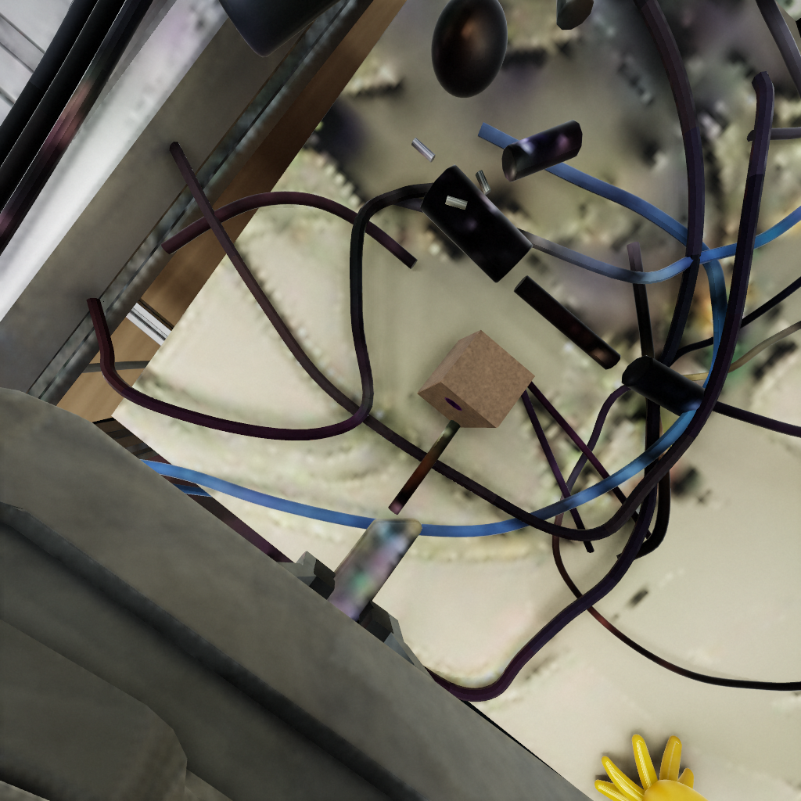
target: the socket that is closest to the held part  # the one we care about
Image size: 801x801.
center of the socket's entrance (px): (453, 404)
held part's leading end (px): (455, 423)
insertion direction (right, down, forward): [0.61, -0.77, 0.16]
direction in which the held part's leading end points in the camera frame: [0.62, -0.77, 0.16]
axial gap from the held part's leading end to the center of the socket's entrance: 5.4 mm
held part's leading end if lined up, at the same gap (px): (445, 413)
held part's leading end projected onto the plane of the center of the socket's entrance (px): (463, 413)

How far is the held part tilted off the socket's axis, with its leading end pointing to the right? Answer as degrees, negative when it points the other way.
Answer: 0

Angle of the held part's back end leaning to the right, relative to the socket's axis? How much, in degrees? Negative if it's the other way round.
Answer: 0

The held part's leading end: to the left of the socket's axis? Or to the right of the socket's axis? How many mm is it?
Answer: 5.8 mm right

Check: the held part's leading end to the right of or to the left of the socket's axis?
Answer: right

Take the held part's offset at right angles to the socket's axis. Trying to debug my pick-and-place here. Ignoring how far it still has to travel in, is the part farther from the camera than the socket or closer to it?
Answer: Farther

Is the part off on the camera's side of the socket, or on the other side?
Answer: the other side
